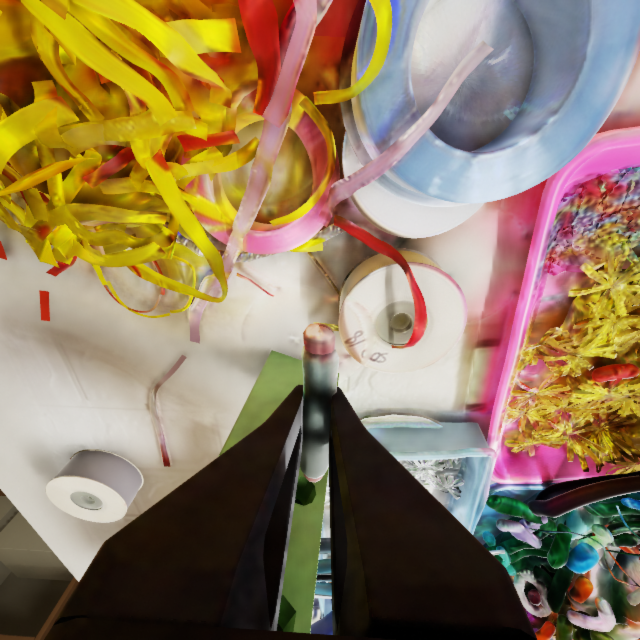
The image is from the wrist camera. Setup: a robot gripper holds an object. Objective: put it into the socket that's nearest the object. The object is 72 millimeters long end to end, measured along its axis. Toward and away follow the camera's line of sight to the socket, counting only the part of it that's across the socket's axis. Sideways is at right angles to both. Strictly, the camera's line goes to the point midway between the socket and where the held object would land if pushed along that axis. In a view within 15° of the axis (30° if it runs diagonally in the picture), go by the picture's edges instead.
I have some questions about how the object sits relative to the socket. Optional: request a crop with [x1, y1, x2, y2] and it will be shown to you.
[260, 400, 410, 550]
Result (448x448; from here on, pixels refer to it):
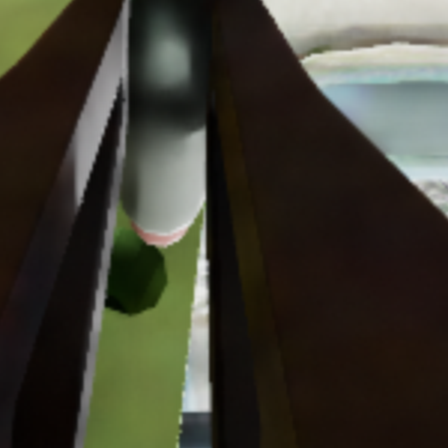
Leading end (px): [159, 228]
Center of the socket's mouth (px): [126, 269]
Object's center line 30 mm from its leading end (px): [167, 72]
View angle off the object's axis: 35°
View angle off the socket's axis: 33°
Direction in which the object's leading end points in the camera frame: [-0.04, 0.89, 0.45]

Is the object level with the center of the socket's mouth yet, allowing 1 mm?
No
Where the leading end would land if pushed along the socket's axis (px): [138, 271]
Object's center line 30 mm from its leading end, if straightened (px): [231, 89]

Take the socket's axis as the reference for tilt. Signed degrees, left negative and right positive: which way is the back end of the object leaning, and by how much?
-15°
